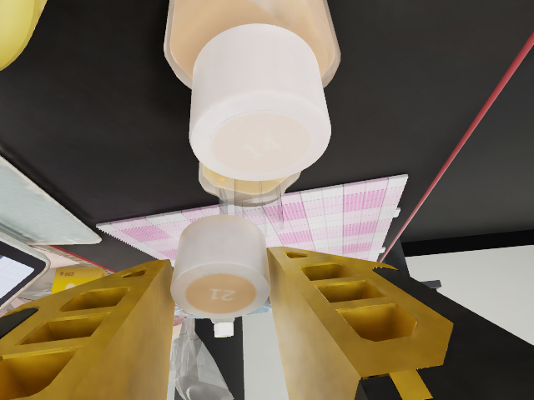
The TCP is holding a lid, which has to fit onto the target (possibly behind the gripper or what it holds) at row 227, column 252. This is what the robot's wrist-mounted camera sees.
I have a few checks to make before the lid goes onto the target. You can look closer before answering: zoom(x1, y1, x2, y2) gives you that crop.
zoom(100, 160, 320, 380)
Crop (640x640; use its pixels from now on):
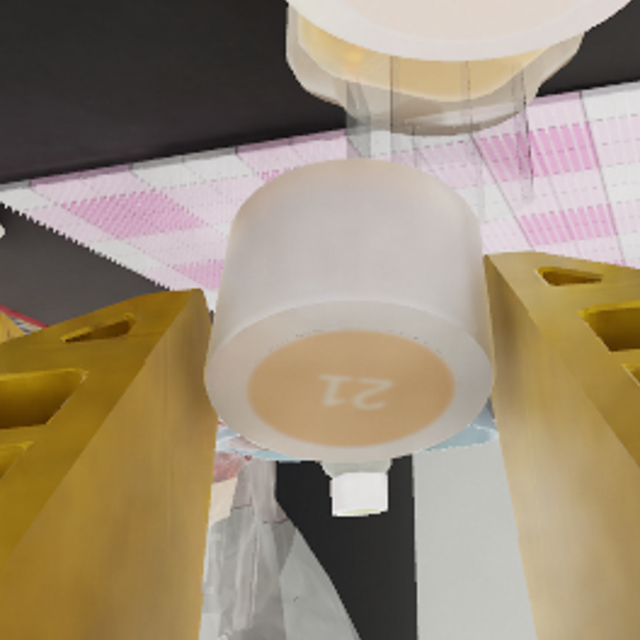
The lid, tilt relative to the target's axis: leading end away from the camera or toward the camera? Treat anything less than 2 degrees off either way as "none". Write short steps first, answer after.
If it were straight, the lid would be seen about 71° from end-on
It's seen about 48° from end-on
Its rear end leans 71 - 48 = 23° toward the camera, so its leading end points away from the camera
Answer: away
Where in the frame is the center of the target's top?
(443, 196)
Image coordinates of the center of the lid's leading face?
(357, 247)
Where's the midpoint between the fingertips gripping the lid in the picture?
(354, 322)
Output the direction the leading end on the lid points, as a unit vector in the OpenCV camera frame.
[-0.08, -0.64, 0.76]
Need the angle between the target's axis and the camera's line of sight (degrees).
68 degrees
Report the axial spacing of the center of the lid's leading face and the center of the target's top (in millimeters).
6.2 mm
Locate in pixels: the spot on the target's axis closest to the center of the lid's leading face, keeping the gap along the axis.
(445, 246)
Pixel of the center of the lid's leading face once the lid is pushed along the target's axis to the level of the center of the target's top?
(357, 197)
